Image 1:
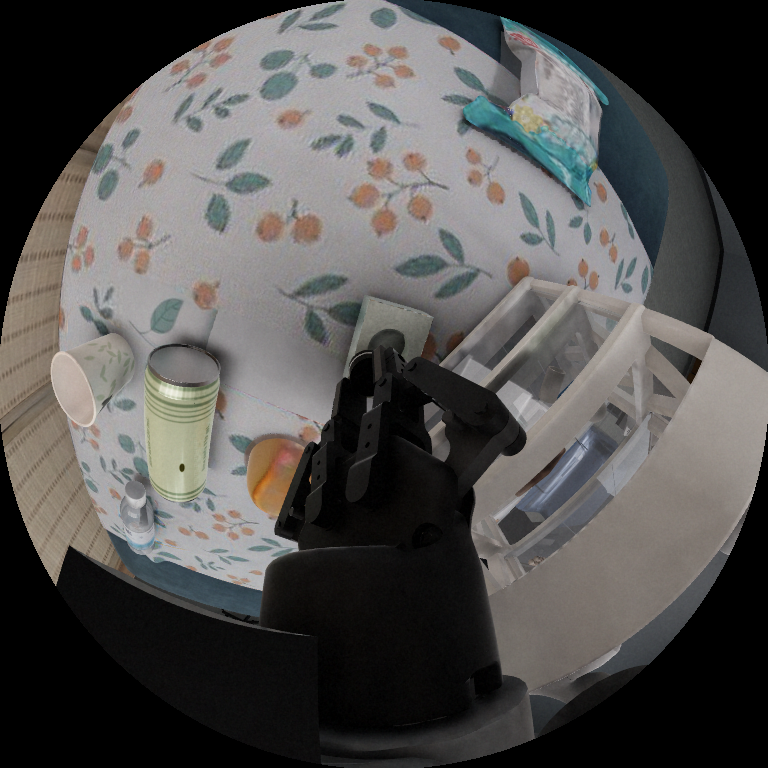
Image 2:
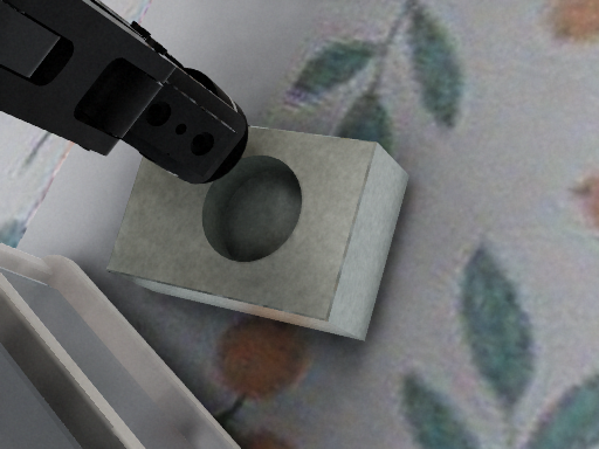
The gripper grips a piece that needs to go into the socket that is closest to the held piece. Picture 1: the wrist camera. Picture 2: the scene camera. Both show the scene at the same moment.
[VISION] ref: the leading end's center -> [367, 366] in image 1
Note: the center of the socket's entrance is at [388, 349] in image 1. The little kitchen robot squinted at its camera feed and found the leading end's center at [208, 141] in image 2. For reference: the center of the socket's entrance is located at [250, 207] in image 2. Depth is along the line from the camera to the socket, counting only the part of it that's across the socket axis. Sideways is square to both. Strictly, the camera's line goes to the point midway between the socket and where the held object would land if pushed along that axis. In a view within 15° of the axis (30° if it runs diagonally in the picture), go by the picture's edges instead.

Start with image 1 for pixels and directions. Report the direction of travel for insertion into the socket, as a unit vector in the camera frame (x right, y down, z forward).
[-0.19, -0.43, 0.88]
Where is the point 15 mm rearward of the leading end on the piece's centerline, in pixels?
[370, 374]
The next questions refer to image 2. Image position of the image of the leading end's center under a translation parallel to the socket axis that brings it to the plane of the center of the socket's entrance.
[226, 154]
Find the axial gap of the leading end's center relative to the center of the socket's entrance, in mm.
10
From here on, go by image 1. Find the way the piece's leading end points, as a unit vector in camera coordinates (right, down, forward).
[-0.19, -0.42, 0.89]
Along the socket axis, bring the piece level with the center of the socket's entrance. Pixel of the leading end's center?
[365, 361]
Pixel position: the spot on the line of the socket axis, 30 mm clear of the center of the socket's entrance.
[398, 363]
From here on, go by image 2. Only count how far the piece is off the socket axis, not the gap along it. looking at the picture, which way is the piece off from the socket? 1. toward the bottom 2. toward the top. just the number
2
